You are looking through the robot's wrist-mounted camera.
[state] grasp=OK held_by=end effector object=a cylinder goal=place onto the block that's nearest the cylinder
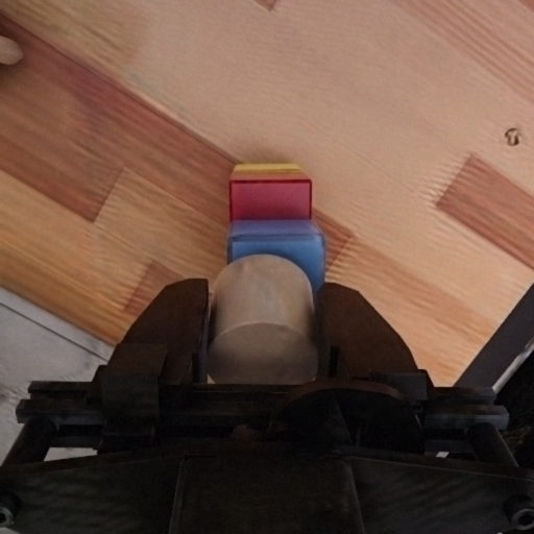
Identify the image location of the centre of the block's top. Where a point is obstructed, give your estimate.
(276, 282)

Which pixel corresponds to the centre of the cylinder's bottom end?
(262, 293)

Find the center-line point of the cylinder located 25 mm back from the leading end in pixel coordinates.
(262, 353)

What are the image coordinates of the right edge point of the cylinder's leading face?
(311, 289)

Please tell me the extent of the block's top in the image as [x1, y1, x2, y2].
[226, 235, 326, 327]

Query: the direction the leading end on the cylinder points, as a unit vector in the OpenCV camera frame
[-0.01, -0.59, 0.81]

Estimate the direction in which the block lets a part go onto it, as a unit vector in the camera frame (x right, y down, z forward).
[-0.03, -0.26, 0.97]

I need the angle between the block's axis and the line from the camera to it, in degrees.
16.7 degrees

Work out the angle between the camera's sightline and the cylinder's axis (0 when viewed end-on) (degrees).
39.0 degrees

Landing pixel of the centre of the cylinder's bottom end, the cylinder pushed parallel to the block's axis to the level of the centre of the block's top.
(261, 287)

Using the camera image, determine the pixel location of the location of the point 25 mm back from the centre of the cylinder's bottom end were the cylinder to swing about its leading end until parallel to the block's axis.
(264, 323)

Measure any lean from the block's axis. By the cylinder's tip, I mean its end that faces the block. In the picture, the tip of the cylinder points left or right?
right

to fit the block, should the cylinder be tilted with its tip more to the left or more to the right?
left

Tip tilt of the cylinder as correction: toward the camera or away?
As correction, the tip should be tilted 21.1° away from the camera.

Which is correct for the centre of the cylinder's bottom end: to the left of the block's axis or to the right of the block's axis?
left

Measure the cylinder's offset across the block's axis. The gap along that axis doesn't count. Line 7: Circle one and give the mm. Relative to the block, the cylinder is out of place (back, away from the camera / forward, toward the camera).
Back, away from the camera, 1.1 mm

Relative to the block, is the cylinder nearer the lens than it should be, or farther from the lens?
Farther
